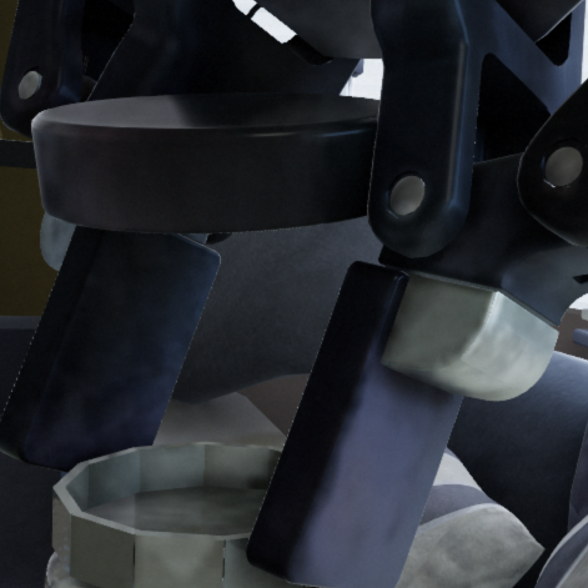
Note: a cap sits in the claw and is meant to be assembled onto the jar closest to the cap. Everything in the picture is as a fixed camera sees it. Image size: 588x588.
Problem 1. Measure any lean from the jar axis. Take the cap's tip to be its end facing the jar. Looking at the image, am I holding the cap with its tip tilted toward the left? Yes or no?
No

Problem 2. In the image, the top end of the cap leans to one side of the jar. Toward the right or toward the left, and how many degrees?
Toward the left, 6°

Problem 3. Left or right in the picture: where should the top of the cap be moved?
Right

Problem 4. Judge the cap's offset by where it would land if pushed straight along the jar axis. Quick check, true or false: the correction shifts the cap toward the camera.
True

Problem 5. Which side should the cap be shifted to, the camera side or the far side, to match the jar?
The camera side, 3.1 mm.

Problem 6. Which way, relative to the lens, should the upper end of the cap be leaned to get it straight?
Away from the lens

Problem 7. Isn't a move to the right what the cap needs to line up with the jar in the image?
No

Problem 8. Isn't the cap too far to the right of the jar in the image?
Yes
